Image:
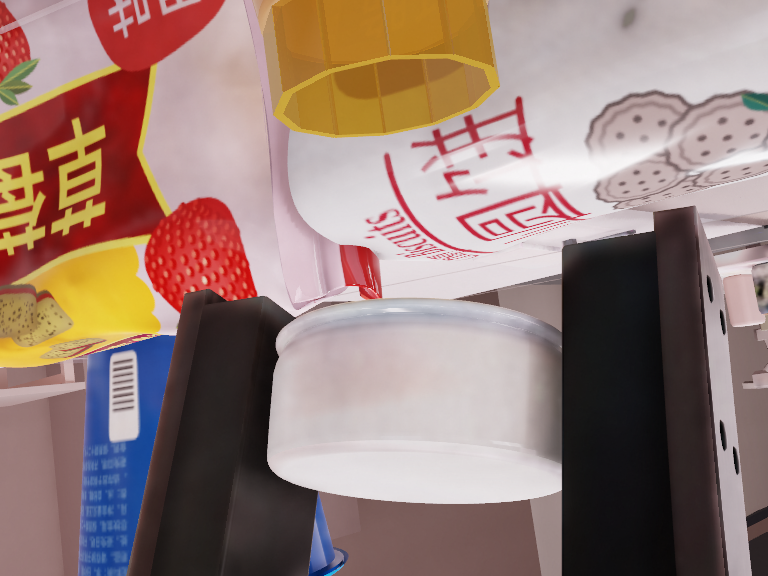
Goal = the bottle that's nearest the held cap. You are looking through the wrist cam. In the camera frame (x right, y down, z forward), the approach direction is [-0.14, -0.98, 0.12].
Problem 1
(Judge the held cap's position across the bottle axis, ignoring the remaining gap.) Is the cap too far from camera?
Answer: No
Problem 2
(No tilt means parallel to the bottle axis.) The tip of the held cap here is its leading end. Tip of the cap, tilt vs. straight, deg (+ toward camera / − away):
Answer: -16°
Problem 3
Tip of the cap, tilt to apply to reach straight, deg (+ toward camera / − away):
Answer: 16°
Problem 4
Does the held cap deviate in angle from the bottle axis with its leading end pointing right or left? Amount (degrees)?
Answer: Right, 10°
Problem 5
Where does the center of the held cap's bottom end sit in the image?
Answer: [424, 351]
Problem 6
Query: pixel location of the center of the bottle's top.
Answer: [387, 100]
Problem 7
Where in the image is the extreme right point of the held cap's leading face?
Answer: [574, 354]
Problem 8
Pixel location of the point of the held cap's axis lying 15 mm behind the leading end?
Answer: [420, 464]
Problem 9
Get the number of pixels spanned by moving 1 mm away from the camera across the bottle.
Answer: 2.3
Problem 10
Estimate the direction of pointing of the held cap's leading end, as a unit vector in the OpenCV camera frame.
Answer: [0.05, -0.92, 0.38]
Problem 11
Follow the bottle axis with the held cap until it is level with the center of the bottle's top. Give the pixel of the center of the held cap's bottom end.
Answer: [385, 84]
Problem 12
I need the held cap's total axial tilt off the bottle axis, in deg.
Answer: 19°
